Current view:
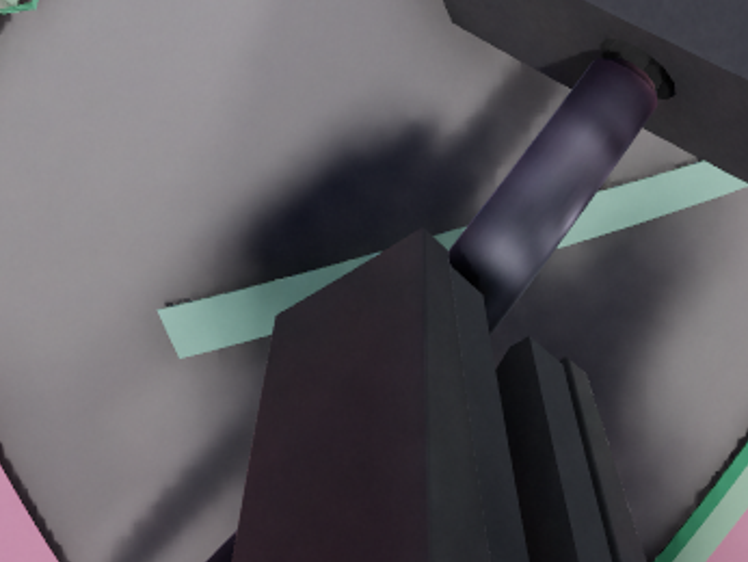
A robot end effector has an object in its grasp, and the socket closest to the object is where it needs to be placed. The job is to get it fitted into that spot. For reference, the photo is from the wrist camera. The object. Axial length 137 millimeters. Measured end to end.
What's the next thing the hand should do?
It's lined up and straight, so push it straight in.
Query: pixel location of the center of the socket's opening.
(637, 69)
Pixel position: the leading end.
(631, 75)
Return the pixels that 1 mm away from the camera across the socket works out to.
2.9
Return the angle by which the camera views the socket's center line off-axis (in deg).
66
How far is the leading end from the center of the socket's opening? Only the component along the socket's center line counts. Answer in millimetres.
1.2 mm
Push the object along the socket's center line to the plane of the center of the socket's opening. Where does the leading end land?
(636, 69)
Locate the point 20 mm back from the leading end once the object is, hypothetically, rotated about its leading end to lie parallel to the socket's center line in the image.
(547, 184)
